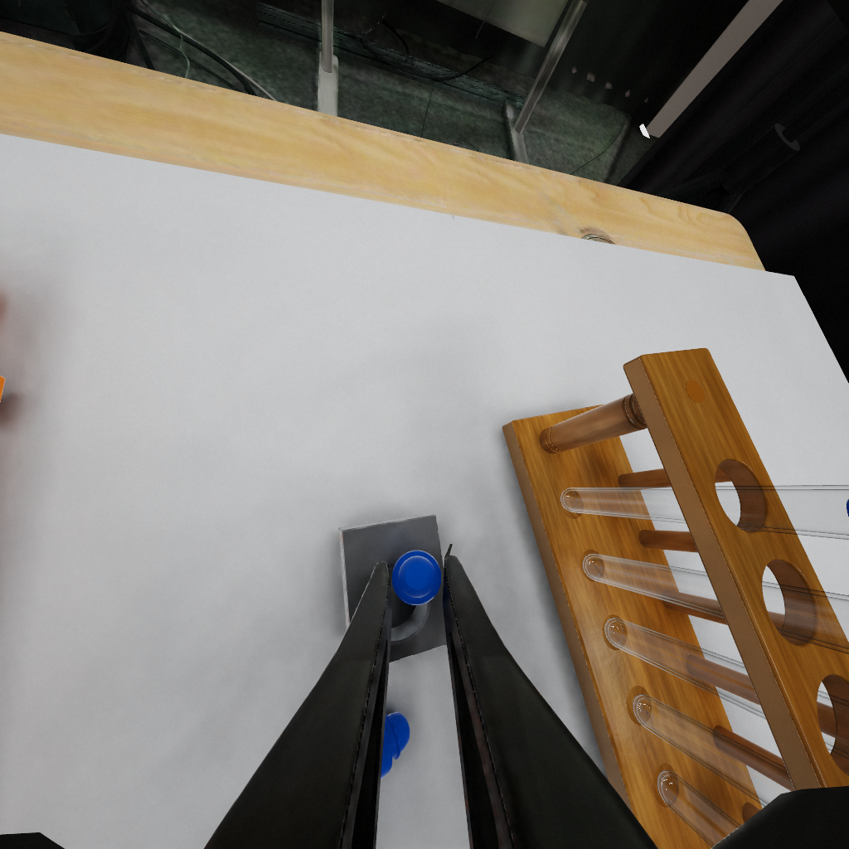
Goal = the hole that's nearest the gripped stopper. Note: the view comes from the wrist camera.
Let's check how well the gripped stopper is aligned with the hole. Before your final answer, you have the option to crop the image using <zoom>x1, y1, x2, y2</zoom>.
<zoom>280, 480, 490, 690</zoom>
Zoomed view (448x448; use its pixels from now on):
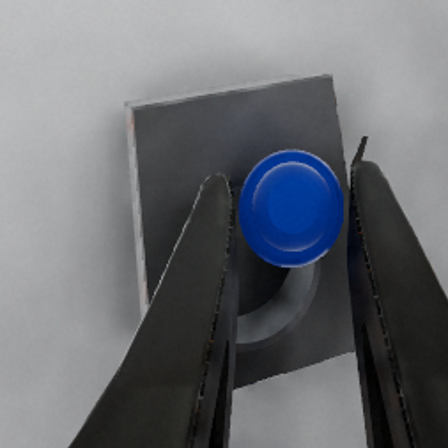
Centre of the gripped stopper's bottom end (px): (290, 207)
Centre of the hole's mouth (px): (250, 264)
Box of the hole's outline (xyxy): [182, 191, 314, 343]
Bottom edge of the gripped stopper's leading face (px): (290, 267)
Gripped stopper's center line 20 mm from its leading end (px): (292, 205)
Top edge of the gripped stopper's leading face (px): (291, 151)
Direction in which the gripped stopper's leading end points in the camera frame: [-0.04, 0.46, 0.89]
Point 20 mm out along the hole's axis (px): (282, 304)
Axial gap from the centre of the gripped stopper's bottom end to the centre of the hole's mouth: 4.0 mm
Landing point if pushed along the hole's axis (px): (284, 203)
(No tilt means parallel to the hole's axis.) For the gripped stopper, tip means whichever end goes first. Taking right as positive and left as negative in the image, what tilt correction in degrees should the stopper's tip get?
-14.4°
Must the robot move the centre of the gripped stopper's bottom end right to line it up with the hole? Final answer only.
No
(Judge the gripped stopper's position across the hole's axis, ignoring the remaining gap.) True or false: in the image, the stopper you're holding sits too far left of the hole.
False
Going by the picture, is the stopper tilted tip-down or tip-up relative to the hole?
tip-down
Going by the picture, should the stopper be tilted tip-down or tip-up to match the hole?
tip-up
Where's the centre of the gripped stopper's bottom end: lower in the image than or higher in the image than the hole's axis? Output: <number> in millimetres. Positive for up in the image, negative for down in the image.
8.6
